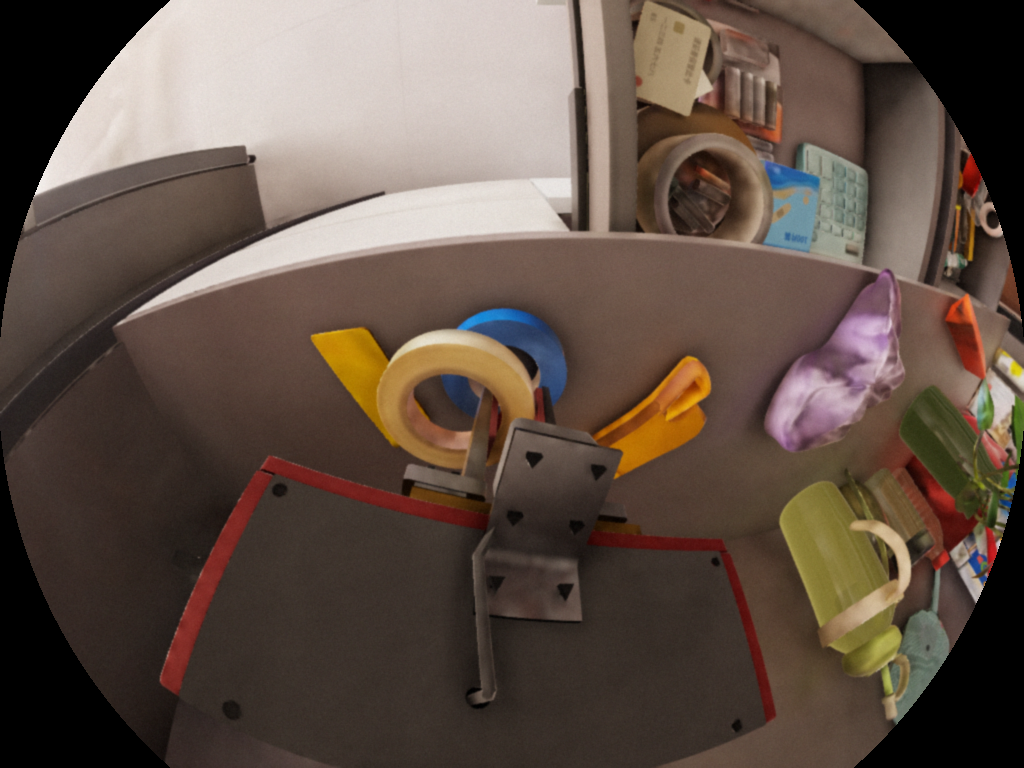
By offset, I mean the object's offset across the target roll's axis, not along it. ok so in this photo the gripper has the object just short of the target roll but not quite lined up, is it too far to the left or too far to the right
too far to the left
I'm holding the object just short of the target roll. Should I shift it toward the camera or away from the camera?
I should shift it away from the camera.
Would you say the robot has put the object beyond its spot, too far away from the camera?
No
